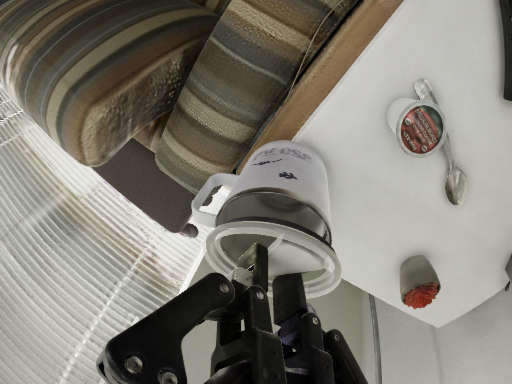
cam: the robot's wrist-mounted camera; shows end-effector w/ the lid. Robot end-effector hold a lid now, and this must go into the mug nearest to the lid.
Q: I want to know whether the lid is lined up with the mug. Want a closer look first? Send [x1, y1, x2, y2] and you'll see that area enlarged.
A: [190, 110, 420, 340]
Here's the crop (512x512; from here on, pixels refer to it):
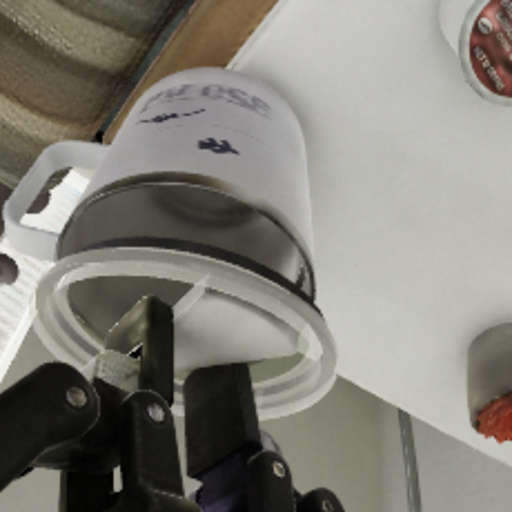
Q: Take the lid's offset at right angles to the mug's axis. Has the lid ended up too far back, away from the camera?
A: No
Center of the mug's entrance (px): [180, 294]
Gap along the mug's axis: 19 mm
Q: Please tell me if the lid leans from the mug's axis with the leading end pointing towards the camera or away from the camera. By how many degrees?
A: Towards, 10.1 degrees
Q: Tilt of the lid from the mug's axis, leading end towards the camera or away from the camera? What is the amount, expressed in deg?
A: Towards, 10.1 degrees
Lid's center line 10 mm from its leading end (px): [176, 358]
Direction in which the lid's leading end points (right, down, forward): [0.27, -0.67, 0.69]
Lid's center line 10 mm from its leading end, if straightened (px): [178, 355]
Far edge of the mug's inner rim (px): [163, 366]
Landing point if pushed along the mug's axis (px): [194, 286]
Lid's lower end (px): [184, 329]
